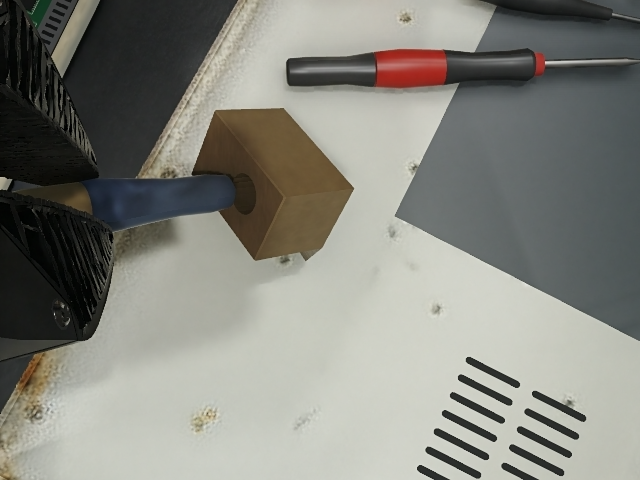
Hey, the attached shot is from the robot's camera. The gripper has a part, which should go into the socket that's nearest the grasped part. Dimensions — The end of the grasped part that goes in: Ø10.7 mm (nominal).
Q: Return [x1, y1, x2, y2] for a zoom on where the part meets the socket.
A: [100, 110, 280, 290]
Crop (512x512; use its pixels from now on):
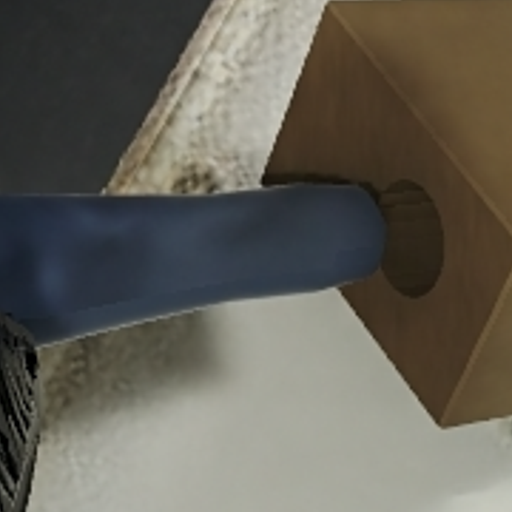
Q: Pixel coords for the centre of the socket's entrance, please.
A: (408, 239)
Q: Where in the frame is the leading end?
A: (374, 230)
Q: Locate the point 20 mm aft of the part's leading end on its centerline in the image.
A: (195, 251)
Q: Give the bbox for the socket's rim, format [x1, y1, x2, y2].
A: [373, 180, 444, 297]
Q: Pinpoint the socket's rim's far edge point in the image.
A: (374, 242)
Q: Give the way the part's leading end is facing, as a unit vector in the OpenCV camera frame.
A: [0.76, -0.14, 0.63]
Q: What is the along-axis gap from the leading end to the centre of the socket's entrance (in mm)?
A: 2
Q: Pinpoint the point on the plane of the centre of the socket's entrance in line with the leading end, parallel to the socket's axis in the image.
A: (390, 228)
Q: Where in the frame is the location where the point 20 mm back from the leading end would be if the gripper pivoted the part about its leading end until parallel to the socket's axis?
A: (199, 250)
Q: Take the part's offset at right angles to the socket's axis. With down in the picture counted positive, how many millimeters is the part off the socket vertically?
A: -1 mm
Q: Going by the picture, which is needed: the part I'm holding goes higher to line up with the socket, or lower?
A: lower
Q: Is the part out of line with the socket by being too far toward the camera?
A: No
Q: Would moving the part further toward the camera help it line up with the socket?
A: Yes
